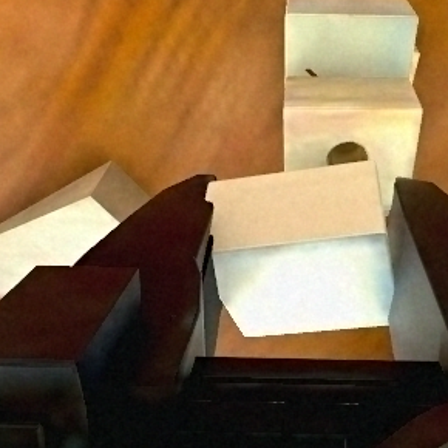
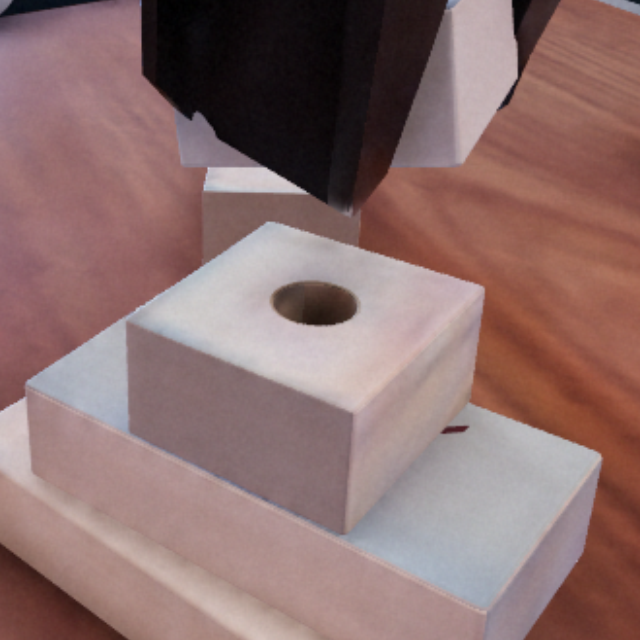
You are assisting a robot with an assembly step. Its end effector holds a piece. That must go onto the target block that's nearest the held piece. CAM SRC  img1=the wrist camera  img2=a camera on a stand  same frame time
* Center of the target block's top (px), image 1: (349, 162)
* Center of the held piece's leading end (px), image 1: (306, 219)
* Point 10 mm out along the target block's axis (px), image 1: (353, 190)
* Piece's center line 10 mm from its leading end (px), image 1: (305, 265)
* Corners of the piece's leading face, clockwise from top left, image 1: (207, 181), (375, 157), (390, 253), (252, 267)
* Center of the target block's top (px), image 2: (306, 301)
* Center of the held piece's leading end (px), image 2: (354, 122)
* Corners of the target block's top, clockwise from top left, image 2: (121, 318), (269, 218), (488, 285), (356, 413)
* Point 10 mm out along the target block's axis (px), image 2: (310, 222)
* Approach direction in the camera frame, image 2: [0.06, 0.89, 0.46]
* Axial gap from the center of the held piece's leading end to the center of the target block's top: 18 mm
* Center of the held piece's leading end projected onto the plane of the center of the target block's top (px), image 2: (344, 265)
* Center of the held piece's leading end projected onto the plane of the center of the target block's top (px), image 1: (306, 164)
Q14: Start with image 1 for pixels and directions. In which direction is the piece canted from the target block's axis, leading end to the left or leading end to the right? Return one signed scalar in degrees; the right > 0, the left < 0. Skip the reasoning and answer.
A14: 1.3
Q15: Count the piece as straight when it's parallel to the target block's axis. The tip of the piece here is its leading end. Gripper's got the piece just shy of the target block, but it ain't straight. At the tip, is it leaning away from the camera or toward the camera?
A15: Toward
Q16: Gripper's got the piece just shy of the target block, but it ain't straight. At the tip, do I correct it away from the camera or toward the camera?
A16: Away
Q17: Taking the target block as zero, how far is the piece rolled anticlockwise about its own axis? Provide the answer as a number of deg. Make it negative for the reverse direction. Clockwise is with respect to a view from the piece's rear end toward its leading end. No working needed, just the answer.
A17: 12.5
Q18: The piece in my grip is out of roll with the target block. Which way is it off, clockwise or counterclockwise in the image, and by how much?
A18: Counterclockwise, by 12.5°.
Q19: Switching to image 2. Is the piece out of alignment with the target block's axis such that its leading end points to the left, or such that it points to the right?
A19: Right
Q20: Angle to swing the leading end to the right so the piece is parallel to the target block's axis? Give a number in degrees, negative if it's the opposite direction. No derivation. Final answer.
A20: -8.6
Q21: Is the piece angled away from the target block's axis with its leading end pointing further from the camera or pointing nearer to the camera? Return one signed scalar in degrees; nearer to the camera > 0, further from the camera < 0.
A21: 5.1
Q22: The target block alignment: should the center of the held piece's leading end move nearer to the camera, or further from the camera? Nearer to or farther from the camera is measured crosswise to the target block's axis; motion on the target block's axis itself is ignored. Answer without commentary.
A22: Nearer
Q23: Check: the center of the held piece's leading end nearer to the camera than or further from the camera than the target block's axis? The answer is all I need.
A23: Further
